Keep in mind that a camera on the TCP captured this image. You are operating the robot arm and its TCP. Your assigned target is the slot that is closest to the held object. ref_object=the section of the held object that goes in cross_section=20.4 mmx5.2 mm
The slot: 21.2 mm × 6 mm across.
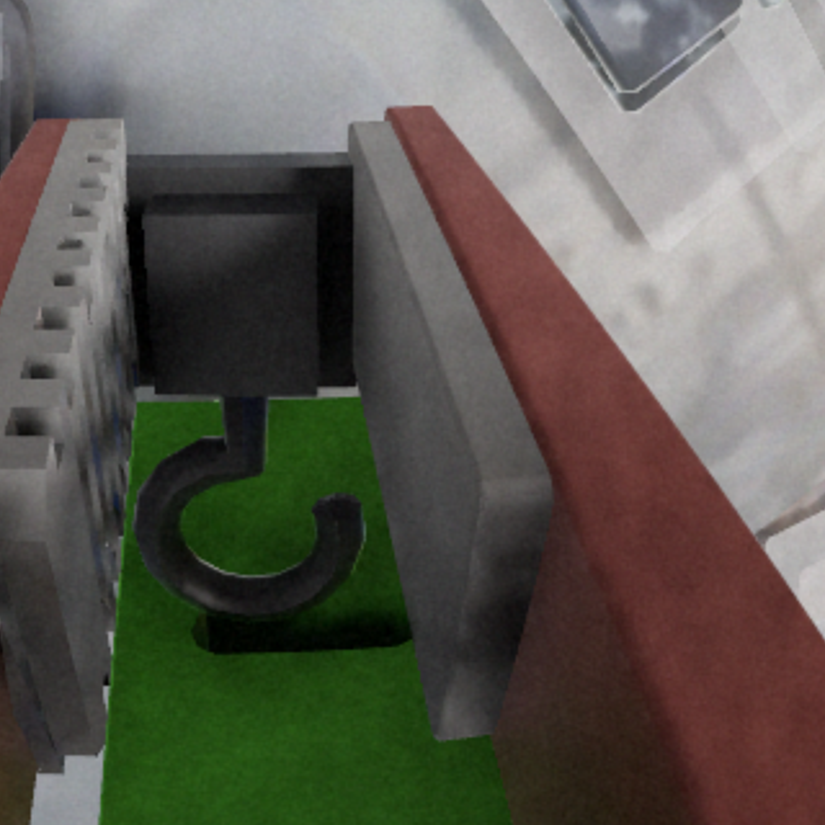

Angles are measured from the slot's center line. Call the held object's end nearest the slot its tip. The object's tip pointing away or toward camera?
toward
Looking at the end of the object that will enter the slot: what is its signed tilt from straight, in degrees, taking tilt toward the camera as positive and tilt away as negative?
17°
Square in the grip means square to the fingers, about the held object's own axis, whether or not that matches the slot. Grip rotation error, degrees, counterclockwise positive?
-6°
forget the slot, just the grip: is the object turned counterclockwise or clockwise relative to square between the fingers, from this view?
clockwise
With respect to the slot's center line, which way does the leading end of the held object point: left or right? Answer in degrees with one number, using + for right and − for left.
1
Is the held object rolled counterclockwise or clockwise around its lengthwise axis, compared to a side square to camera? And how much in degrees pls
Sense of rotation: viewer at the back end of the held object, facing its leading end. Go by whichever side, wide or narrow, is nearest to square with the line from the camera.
clockwise, 5 deg
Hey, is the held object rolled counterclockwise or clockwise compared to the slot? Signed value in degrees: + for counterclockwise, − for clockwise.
-5
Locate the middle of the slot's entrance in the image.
(305, 624)
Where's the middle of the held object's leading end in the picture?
(251, 616)
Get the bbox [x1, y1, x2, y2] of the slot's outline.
[194, 593, 418, 653]
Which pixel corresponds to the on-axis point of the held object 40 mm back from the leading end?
(236, 205)
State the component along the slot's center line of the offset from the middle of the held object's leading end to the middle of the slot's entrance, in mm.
1.7 mm
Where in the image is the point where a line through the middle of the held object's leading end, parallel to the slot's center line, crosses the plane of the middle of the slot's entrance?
(251, 626)
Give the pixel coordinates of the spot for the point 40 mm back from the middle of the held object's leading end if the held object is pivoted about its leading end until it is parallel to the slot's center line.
(243, 284)
